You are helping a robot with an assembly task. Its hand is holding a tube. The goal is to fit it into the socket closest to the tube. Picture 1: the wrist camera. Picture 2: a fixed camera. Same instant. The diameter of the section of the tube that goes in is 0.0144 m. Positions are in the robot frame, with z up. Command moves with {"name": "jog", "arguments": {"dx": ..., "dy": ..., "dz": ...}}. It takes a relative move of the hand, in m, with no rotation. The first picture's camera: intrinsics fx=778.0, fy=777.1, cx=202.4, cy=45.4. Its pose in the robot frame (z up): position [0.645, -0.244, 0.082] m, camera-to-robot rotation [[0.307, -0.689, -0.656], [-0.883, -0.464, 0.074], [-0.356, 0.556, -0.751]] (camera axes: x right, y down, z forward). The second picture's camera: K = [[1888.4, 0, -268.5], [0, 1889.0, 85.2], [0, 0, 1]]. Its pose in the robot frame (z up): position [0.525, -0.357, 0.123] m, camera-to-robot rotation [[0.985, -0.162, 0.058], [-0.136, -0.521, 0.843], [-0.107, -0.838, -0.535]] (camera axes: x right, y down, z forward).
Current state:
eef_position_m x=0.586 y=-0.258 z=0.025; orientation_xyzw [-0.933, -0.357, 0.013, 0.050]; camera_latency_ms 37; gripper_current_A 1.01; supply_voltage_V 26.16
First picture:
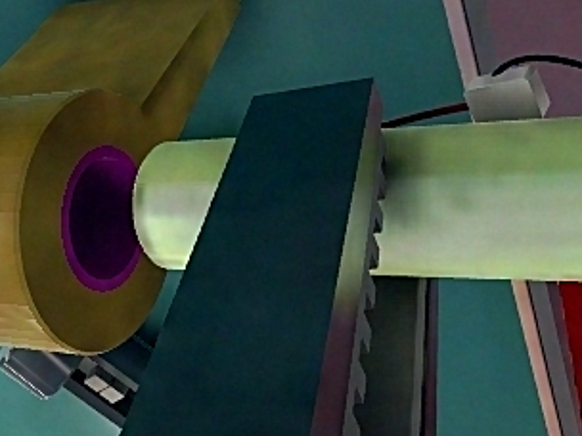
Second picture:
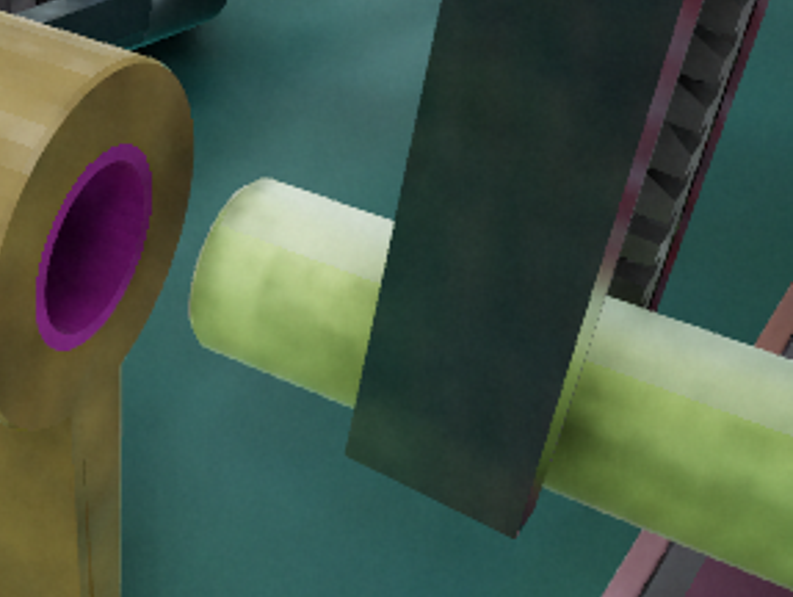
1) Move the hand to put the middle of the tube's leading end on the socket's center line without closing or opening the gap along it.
{"name": "jog", "arguments": {"dx": -0.002, "dy": -0.002, "dz": -0.001}}
